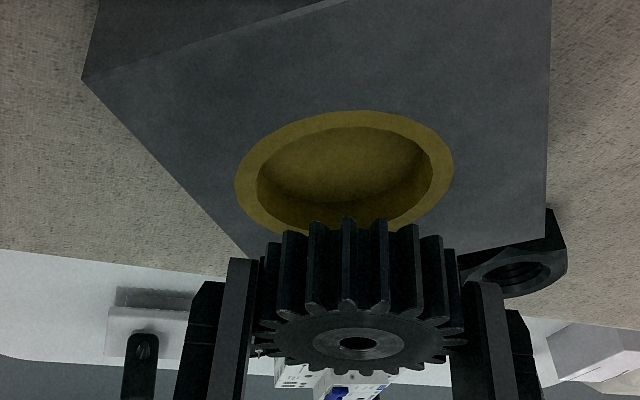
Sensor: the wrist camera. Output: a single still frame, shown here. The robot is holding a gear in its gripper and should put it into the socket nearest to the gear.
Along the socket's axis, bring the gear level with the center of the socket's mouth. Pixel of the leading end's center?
(347, 181)
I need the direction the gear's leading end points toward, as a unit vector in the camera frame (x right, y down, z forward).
[0.04, -0.83, 0.56]
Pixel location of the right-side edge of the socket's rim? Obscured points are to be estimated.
(433, 175)
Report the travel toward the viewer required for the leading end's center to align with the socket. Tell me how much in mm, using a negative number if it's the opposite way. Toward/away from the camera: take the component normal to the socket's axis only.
-2.1
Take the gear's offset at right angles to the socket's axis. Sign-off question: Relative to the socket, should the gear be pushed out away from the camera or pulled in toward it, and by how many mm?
Out away from the camera, 2.1 mm
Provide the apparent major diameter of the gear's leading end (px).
197 px
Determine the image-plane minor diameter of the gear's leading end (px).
92 px
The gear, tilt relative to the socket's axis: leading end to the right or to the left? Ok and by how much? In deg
right, 6°
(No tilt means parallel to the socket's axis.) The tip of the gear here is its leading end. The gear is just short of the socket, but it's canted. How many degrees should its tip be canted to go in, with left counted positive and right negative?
+6°
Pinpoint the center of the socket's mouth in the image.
(344, 186)
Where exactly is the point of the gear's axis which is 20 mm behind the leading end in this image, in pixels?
(358, 344)
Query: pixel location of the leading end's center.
(358, 268)
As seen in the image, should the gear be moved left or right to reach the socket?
Left
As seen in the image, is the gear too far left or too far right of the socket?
Too far right
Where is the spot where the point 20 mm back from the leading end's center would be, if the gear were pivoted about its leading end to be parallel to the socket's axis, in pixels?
(367, 343)
